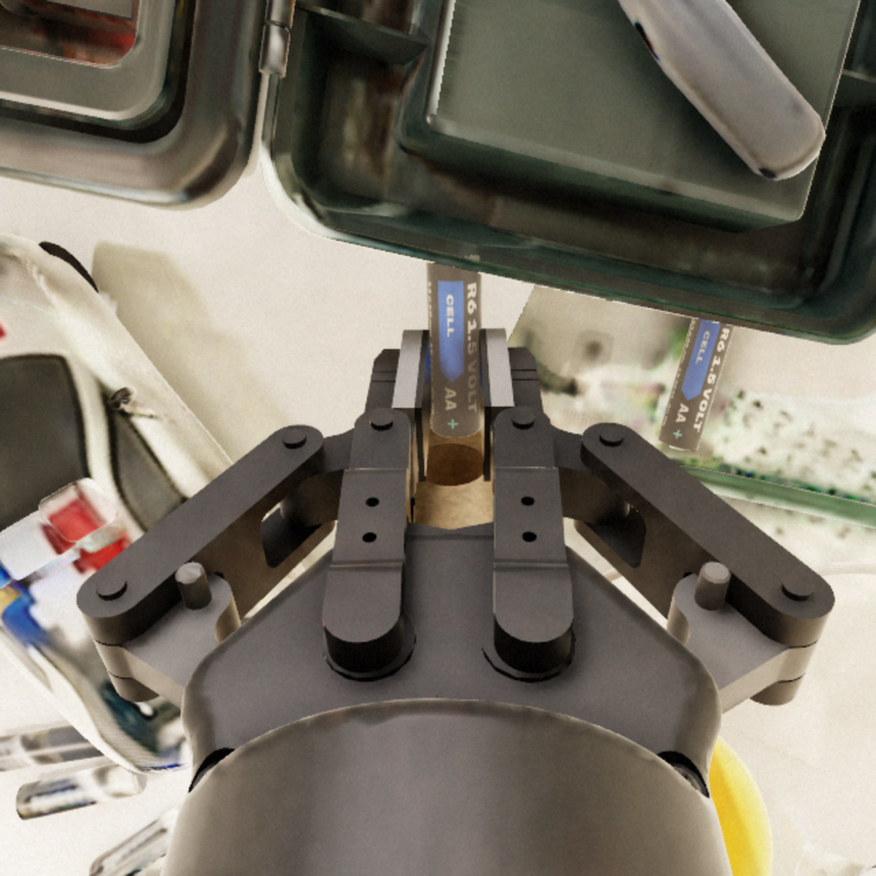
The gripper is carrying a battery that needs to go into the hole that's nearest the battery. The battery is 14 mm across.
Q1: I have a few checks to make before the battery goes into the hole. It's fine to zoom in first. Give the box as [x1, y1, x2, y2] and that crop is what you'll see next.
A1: [310, 260, 610, 560]
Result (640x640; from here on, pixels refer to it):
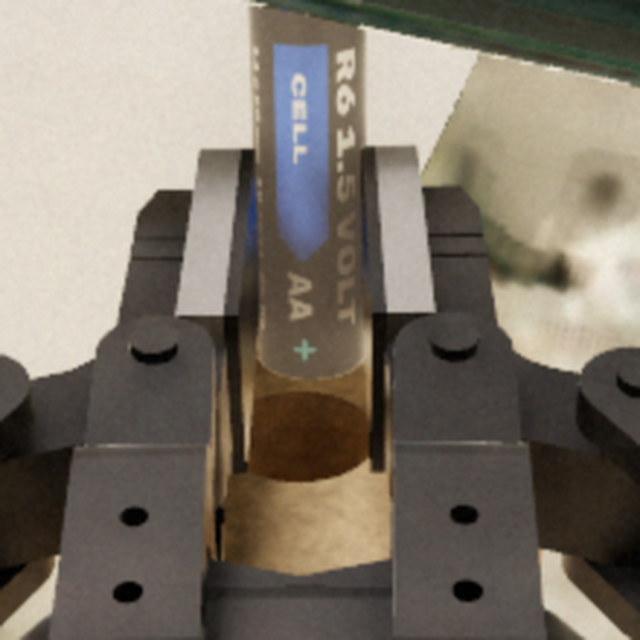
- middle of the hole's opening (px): (299, 435)
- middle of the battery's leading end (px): (312, 364)
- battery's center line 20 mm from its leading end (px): (310, 219)
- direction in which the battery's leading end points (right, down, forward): [0.02, 0.89, 0.45]
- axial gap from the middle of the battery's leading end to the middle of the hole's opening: 5.5 mm
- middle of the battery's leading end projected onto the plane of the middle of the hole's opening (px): (312, 399)

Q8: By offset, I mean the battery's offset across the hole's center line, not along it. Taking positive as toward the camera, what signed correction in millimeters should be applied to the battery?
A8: +8.0 mm

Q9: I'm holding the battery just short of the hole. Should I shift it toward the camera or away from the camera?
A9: I should shift it toward the camera.

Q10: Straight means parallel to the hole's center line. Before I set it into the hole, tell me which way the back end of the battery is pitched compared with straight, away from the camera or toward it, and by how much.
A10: Away from the camera by 7°

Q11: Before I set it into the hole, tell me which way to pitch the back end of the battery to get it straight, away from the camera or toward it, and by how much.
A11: Toward the camera by 7°
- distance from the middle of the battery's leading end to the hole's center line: 8.2 mm
